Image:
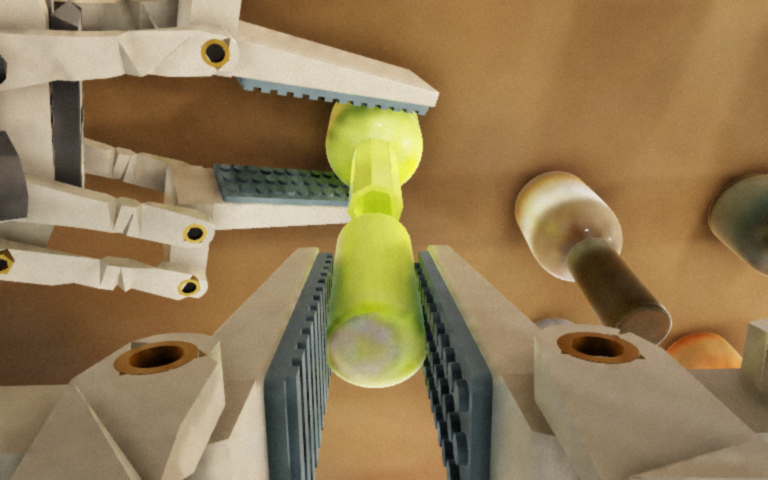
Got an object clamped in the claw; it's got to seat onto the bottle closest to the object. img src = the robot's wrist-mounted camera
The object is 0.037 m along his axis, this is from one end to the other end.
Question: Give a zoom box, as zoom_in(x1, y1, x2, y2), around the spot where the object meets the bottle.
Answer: zoom_in(250, 130, 520, 400)
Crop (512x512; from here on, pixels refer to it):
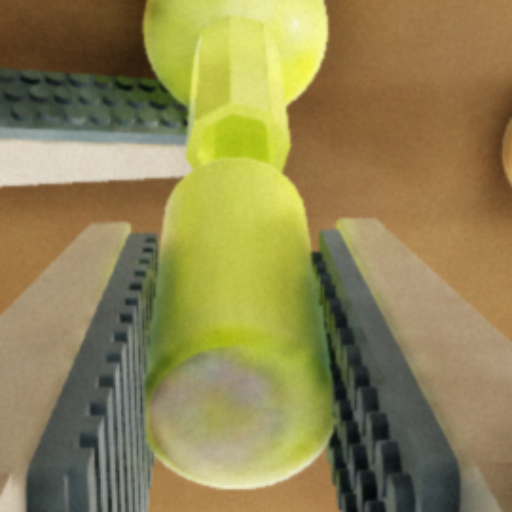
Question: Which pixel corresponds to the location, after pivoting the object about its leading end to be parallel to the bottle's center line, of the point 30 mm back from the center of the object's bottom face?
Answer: (238, 380)
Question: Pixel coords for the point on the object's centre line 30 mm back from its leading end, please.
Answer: (237, 371)
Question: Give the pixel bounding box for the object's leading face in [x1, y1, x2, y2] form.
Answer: [165, 154, 304, 277]
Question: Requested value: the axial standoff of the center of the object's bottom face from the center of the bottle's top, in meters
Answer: 0.0064 m
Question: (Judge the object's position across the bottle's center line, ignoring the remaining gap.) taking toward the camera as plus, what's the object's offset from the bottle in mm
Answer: -5.8 mm
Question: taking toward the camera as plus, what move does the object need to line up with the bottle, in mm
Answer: +5.8 mm
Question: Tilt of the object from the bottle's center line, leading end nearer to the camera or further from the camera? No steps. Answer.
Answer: further
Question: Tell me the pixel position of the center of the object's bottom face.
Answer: (234, 218)
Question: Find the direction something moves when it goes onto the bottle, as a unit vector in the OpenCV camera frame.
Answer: [-0.03, -0.49, 0.87]
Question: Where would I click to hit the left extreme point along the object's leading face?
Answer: (164, 219)
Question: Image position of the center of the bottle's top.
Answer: (237, 150)
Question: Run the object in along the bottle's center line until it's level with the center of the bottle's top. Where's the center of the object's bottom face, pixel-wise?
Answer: (234, 192)
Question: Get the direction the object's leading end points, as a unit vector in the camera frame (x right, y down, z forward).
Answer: [-0.03, -0.46, 0.89]
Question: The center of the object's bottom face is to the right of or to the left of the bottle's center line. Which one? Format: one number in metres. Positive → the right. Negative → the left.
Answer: -0.0005
